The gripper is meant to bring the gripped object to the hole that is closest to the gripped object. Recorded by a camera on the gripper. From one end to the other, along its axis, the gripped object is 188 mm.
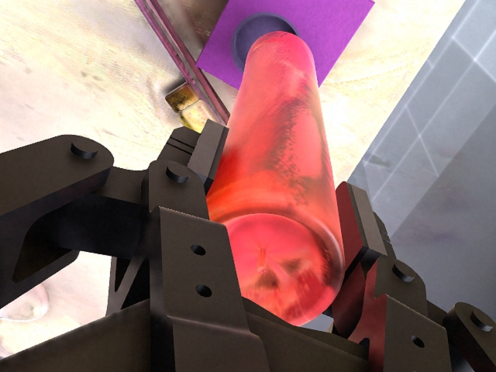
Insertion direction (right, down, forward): [0.08, -0.48, 0.87]
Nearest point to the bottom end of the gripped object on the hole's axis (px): (264, 59)
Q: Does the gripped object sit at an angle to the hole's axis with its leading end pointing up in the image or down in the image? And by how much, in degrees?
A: 1 degree down
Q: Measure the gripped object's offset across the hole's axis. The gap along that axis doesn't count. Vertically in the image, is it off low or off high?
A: Low
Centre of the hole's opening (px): (266, 48)
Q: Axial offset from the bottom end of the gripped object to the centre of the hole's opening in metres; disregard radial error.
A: Hard to tell when looking along the axis: roughly 0.000 to 0.031 m. A look from the side would settle it.
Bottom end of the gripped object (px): (280, 65)
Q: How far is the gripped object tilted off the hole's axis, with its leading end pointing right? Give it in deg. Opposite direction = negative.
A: 0
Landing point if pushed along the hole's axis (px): (281, 53)
